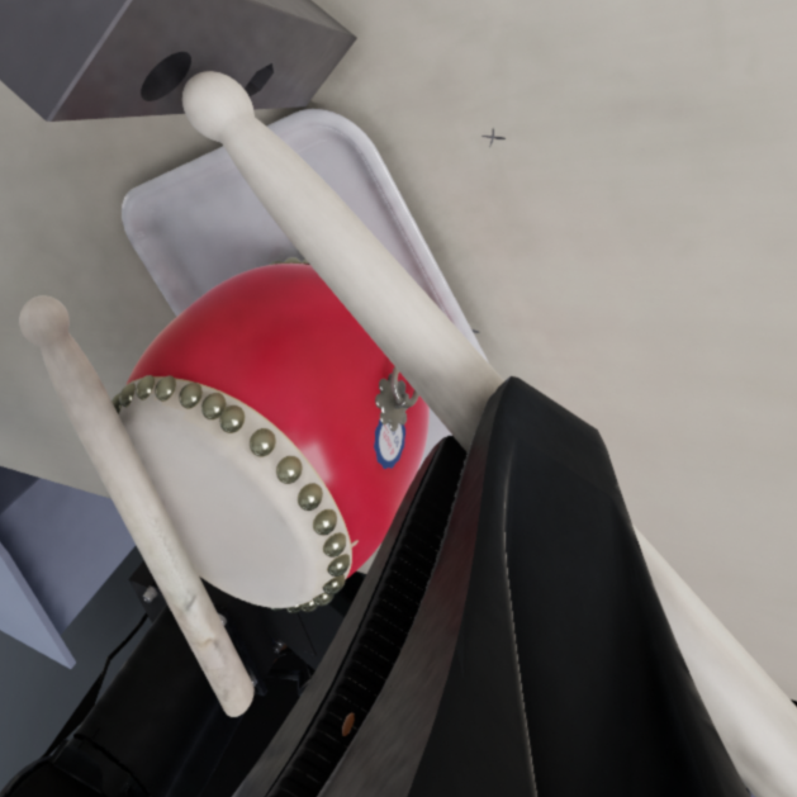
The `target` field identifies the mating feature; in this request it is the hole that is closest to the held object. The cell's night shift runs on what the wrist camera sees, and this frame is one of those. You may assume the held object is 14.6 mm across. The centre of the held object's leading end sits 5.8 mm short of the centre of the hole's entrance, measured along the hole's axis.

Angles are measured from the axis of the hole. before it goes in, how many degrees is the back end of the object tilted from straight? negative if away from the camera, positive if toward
+11°
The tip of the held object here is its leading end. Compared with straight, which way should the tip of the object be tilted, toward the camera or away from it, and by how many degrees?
Toward the camera, 11°
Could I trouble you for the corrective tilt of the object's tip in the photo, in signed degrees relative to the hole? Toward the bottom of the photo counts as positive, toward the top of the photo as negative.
+7°
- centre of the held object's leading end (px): (195, 80)
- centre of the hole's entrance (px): (166, 76)
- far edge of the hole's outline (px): (177, 85)
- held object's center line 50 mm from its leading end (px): (324, 228)
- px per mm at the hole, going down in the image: 4.2
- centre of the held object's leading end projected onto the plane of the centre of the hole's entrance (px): (177, 65)
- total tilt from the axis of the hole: 13 degrees
